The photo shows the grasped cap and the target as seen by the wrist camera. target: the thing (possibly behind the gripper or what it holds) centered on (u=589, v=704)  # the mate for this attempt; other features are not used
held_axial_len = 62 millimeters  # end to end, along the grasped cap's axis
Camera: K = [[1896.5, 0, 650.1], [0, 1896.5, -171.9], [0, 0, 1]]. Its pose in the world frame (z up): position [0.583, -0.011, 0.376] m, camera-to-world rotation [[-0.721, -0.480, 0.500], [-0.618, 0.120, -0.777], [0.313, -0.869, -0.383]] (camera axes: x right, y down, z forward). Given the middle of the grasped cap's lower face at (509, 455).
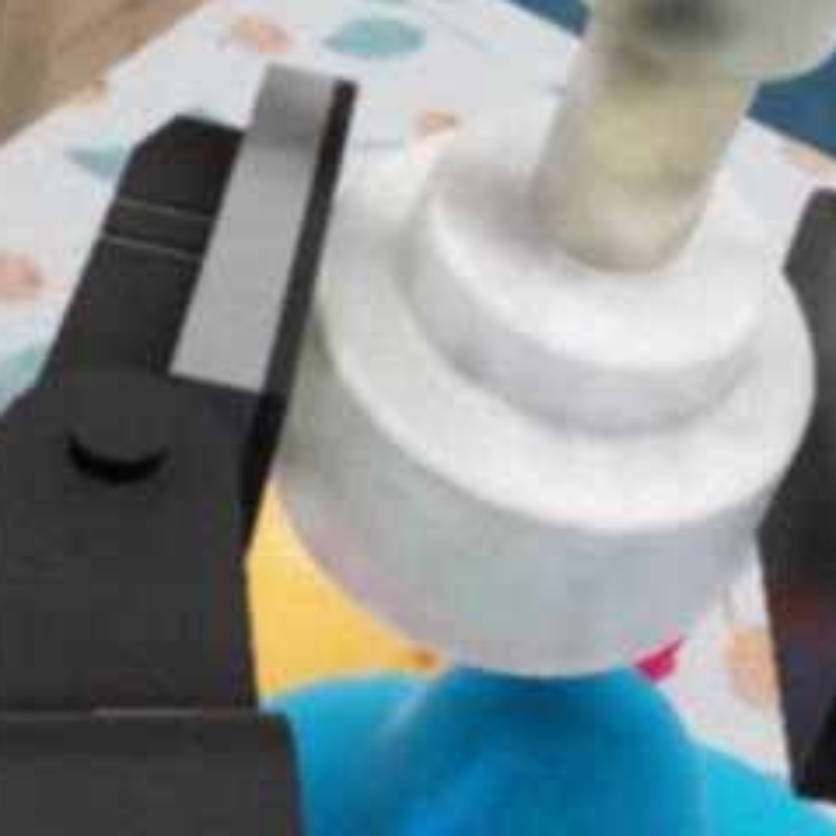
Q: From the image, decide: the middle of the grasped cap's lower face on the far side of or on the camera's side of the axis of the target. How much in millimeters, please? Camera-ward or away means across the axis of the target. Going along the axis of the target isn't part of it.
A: camera's side, 14.0 mm
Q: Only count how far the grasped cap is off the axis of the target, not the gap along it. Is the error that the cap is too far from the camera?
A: No
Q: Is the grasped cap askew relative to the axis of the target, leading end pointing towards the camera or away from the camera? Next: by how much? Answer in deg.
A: away, 7 degrees
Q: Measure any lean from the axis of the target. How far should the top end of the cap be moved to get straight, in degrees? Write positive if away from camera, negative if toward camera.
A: +7°
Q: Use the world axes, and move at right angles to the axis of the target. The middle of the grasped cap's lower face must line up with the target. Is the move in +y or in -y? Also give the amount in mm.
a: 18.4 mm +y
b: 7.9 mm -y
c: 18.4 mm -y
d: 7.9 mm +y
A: c
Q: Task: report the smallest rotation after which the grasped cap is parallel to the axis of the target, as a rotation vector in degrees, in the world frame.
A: [5, 4, 0]
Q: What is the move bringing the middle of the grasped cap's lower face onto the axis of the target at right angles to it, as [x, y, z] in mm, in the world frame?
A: [-5.6, -18.4, 0.0]
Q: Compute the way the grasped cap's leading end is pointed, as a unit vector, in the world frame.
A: [0.07, -0.09, -0.99]
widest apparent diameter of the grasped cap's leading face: 503 px
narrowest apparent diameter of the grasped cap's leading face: 391 px
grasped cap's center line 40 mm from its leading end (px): (682, 34)
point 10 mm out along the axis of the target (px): (625, 620)
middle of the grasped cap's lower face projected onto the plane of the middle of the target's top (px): (390, 765)
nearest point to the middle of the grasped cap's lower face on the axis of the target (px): (715, 413)
